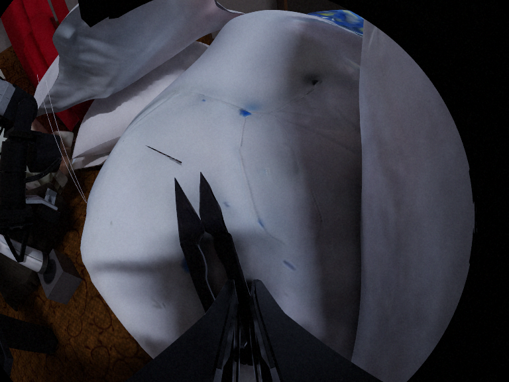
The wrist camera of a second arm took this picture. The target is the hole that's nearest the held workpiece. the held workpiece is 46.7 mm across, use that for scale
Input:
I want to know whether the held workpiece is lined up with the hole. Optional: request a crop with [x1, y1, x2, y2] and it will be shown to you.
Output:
[0, 210, 100, 310]
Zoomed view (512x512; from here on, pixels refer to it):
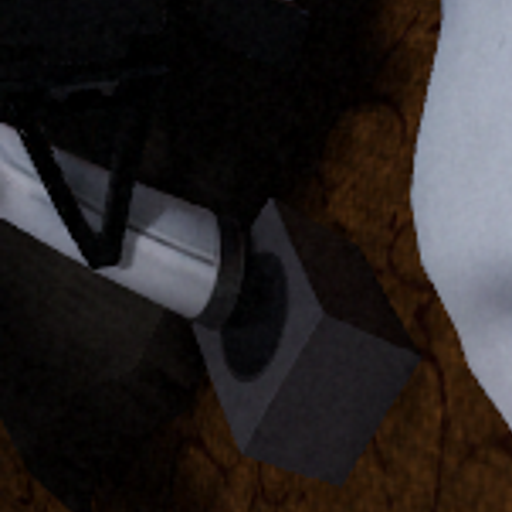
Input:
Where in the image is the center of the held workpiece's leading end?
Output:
(220,273)
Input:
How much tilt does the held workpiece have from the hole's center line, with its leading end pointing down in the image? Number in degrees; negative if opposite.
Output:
-4
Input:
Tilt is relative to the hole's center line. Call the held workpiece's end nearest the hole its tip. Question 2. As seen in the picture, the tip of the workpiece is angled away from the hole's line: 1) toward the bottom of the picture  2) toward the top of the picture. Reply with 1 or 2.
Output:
2
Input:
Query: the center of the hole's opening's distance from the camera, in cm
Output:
48.5 cm
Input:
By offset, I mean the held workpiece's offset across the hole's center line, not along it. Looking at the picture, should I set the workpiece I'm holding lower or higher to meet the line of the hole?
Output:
lower
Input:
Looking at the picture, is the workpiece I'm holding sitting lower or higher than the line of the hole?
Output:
higher
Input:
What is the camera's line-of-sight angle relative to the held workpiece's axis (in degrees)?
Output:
65
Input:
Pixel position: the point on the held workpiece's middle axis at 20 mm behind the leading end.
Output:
(181,256)
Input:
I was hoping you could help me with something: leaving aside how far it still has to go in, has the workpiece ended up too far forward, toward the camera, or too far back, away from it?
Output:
back
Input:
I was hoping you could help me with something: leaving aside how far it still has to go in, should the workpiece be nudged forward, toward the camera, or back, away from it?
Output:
forward
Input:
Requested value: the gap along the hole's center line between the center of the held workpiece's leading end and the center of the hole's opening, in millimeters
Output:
5
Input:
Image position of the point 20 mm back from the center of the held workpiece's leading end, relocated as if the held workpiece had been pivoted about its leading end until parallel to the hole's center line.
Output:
(183,253)
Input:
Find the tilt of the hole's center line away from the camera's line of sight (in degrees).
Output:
59
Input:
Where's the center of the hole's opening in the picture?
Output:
(253,315)
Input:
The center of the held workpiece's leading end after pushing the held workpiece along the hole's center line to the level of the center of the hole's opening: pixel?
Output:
(229,277)
